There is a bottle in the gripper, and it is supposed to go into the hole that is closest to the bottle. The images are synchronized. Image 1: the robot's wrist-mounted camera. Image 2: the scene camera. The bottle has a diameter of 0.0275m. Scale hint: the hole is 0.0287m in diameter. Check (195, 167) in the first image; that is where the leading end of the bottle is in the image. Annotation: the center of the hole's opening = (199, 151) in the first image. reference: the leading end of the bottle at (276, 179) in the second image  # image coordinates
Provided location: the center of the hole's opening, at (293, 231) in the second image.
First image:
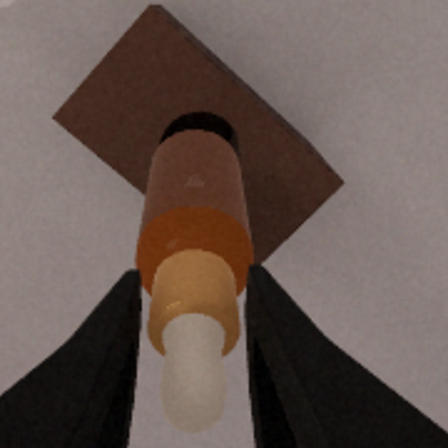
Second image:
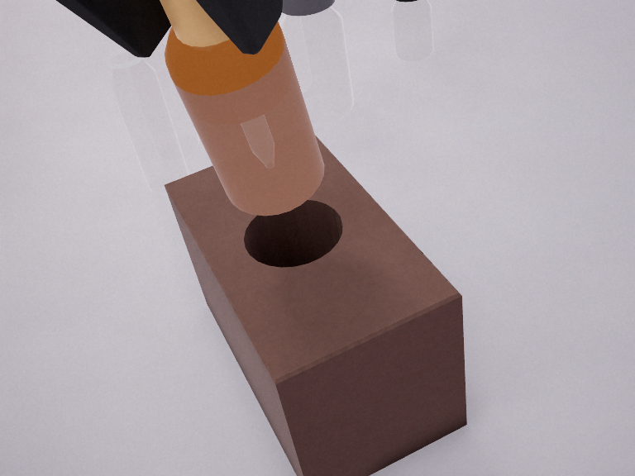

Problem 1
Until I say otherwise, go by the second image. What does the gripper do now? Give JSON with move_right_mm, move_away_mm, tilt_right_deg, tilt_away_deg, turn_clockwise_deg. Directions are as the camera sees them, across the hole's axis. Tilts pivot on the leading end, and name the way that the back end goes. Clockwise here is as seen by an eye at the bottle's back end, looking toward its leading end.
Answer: {"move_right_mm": 1.3, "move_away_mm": -1.1, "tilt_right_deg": 6, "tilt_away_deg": 8, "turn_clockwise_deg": 0}
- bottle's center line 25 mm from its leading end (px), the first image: (194, 211)
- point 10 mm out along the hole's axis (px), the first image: (200, 160)
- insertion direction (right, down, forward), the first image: [-0.01, -0.23, 0.97]
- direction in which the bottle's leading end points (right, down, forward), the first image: [0.00, -0.40, 0.92]
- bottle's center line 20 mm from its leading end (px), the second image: (255, 126)
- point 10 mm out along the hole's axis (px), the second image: (287, 205)
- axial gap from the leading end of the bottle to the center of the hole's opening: 19 mm
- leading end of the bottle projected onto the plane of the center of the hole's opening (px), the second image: (288, 230)
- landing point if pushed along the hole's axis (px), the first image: (195, 151)
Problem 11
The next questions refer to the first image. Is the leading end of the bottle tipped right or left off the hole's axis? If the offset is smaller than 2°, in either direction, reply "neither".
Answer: neither
